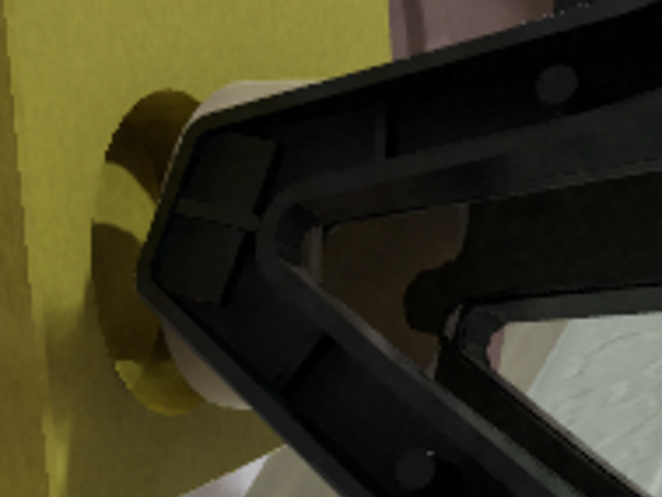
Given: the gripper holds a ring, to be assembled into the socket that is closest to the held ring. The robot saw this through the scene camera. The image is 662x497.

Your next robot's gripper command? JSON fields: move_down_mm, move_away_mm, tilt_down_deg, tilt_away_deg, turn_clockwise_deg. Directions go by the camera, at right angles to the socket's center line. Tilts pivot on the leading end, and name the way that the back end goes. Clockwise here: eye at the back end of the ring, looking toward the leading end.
{"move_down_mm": 0.5, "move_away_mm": 0.9, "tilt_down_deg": -4, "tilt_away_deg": 4, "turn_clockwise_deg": 0}
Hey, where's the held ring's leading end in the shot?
(242, 245)
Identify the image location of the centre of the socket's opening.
(174, 252)
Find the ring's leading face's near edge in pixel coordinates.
(153, 246)
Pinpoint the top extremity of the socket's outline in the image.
(171, 88)
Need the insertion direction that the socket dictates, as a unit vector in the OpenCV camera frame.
[-0.82, -0.03, 0.57]
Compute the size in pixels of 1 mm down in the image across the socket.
12.4
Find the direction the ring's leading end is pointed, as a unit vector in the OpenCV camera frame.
[-0.78, -0.09, 0.62]
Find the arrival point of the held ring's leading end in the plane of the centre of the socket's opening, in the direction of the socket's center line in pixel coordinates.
(169, 247)
